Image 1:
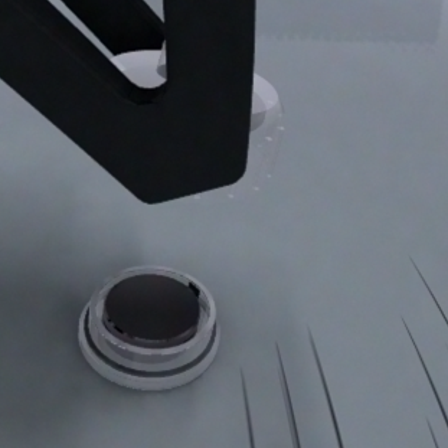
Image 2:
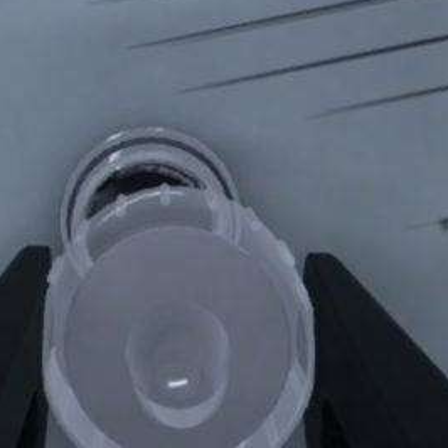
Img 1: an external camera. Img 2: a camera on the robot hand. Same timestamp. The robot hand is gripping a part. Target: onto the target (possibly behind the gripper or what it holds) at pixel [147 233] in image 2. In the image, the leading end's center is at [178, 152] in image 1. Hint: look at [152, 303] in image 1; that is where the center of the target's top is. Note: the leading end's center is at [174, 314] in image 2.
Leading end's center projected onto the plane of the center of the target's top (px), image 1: [159, 312]
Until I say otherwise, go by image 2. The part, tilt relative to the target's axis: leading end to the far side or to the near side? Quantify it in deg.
5.6 degrees to the far side
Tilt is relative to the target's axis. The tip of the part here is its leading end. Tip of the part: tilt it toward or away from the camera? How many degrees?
Toward, 5.6°
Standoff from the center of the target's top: 36 mm
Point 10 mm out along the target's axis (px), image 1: [157, 265]
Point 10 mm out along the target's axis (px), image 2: [149, 255]
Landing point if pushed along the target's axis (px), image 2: [162, 222]
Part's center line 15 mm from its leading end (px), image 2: [178, 361]
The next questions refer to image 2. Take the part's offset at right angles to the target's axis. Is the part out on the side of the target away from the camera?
No
